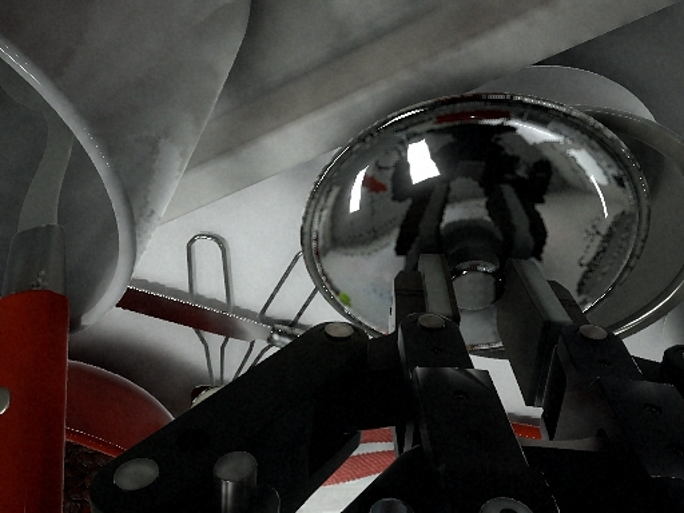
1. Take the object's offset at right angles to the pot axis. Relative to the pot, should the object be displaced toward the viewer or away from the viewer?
Away from the viewer
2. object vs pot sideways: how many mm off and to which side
18.1 mm, left
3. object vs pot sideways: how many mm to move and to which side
18.1 mm, right
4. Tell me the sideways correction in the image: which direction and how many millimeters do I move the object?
Right, 18.1 mm
